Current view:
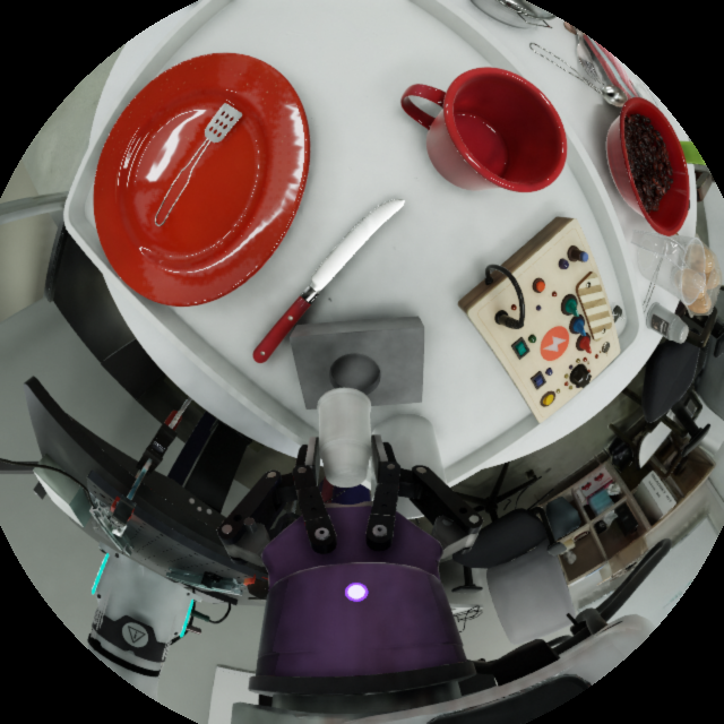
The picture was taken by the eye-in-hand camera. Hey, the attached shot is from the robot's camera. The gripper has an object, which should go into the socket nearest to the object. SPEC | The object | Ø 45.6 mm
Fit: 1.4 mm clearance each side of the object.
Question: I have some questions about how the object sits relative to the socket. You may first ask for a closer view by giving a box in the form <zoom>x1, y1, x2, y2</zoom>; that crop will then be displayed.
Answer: <zoom>260, 340, 440, 520</zoom>
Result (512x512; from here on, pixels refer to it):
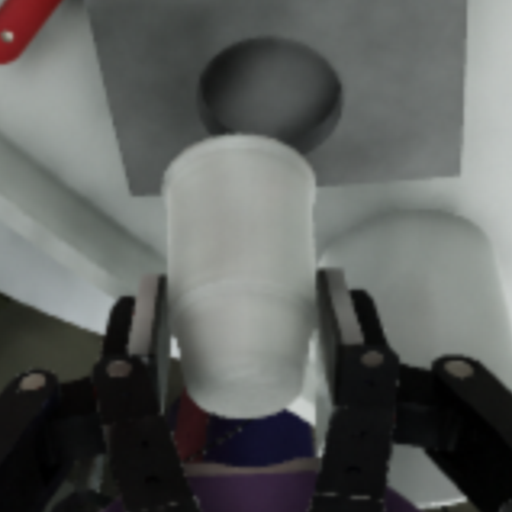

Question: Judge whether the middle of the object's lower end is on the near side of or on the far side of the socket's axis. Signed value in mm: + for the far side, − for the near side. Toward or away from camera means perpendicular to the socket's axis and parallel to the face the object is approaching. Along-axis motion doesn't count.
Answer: 9.7

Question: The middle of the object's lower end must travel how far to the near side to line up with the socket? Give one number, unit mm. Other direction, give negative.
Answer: 9.7

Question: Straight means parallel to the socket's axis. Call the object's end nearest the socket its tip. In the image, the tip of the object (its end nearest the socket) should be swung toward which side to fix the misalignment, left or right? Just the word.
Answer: right

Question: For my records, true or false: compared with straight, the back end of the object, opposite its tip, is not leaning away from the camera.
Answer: False

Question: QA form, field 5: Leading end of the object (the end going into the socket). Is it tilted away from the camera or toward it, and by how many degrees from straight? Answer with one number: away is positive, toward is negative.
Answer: -8°

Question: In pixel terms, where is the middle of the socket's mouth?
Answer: (269, 102)

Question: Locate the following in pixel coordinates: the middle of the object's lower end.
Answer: (239, 188)

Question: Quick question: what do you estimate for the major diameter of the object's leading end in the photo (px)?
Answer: 152 px

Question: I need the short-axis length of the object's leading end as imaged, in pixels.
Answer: 103 px

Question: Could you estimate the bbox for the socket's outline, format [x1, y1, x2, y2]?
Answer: [196, 37, 343, 161]

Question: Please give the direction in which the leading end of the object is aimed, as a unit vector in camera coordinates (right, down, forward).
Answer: [-0.06, -0.62, 0.79]

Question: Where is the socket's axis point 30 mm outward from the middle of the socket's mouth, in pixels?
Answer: (266, 156)

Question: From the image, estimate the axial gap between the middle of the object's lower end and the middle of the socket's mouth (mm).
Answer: 33.9 mm
